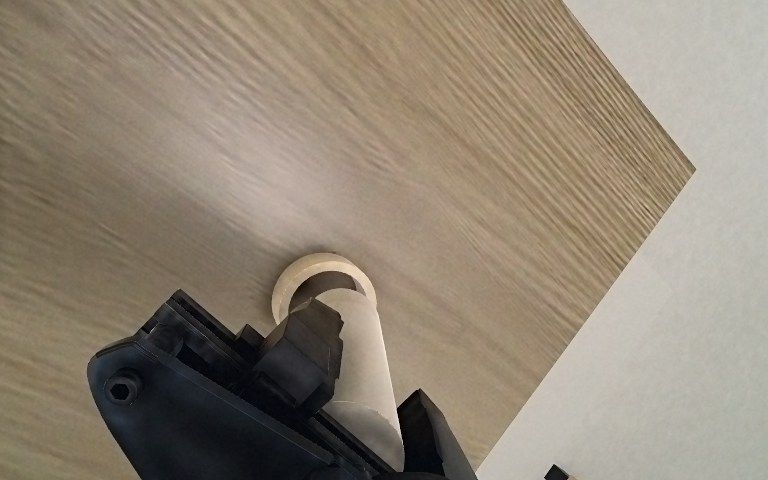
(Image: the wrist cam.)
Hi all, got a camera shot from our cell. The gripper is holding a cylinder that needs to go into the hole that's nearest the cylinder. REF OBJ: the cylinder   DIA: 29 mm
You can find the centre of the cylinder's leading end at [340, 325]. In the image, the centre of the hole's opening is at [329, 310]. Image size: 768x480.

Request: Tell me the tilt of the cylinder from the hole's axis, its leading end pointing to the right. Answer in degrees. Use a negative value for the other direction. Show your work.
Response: Leading end at [340, 325]
50 mm back along its center line: [340, 383]
If it were straight, that would be at [389, 386]
The difference has a component of 47.4 px to the left
At about 3.32 px/mm, that's 47.4 / 3.32 = 14.3 mm
Its tail end leans asin(14.3 / 50) = 17° that way, so its leading end points to the right
Answer: 17

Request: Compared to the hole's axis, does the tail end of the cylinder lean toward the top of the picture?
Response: Yes
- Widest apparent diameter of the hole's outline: 83 px
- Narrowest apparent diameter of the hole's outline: 73 px
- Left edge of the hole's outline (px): [288, 315]
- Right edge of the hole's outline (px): [367, 305]
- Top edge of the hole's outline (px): [328, 271]
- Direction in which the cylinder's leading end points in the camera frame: [-0.07, -0.18, 0.98]
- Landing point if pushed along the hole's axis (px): [328, 310]
